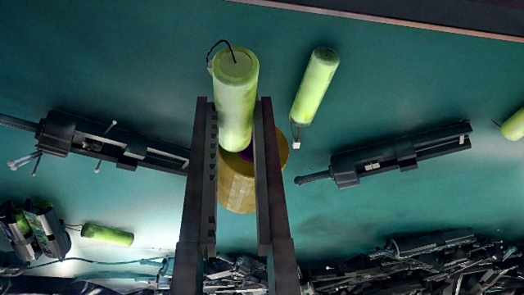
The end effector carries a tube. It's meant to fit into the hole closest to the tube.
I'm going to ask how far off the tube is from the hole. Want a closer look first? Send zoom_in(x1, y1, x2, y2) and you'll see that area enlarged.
zoom_in(130, 30, 290, 190)
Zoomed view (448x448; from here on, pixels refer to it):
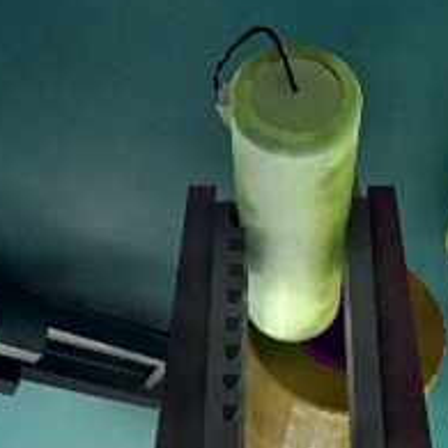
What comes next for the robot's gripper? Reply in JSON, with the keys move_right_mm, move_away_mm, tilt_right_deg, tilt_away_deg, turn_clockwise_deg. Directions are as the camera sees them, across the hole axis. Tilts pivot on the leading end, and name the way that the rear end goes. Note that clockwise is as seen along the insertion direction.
{"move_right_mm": 9.4, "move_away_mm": 1.8, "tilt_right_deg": 4, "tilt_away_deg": 10, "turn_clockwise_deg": 0}
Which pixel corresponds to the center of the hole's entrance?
[348, 323]
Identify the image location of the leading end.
[292, 302]
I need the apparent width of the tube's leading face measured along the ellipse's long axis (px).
94 px
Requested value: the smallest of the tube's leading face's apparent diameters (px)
83 px
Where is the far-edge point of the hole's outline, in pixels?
[357, 286]
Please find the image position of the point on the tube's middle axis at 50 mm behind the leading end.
[295, 101]
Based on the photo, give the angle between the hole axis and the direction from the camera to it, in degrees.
35 deg
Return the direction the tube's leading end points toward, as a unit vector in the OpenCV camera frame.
[-0.08, 0.42, 0.91]
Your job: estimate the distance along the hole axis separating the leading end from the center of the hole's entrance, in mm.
4.4 mm
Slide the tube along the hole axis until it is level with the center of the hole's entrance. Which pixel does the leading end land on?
[289, 317]
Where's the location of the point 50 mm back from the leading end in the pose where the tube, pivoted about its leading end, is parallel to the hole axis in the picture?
[345, 53]
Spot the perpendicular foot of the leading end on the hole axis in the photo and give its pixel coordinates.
[353, 308]
